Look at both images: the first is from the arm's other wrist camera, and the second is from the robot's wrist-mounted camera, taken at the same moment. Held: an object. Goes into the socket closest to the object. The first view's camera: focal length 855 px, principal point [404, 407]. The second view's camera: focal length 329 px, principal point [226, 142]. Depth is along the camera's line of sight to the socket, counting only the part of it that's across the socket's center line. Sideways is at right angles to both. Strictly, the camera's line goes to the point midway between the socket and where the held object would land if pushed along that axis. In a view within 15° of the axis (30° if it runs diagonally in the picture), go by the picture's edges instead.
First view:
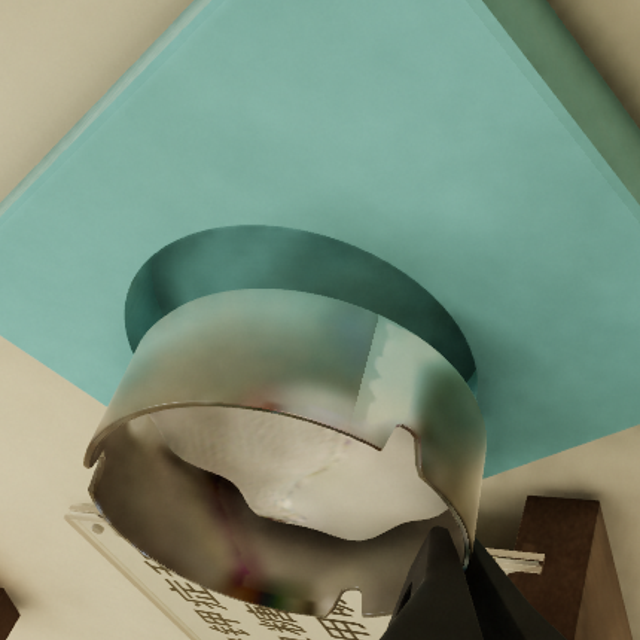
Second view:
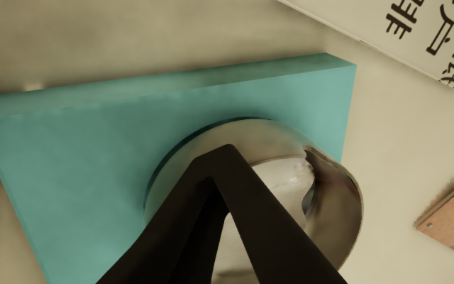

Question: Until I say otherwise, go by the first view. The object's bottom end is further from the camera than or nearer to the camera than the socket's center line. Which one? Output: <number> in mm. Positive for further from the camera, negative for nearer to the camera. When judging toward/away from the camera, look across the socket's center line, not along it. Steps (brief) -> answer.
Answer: The first view: leading end at [310, 416], socket at [299, 368]
The second view: leading end at [239, 202], socket at [233, 198]
Let g be the gap along the axis, d the offset away from the first view's camera, and s the offset to the right in the first view
s ≈ 5.8 mm
In the first view it looks 9.5 mm out along the axis: 0.78 g + 0.63 d - 0.01 s = 9.5
In the second view it looks 1.0 mm across the axis (right is positive): 0.99 d - 0.16 s = 1.0
Solving: g = 10.7 mm, d = 1.9 mm
So: 1.9
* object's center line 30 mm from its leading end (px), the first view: [276, 527]
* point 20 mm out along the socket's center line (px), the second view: [249, 226]
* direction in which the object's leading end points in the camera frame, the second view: [-0.33, -0.45, 0.83]
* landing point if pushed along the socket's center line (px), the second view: [230, 188]
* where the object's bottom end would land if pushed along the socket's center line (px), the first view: [321, 381]
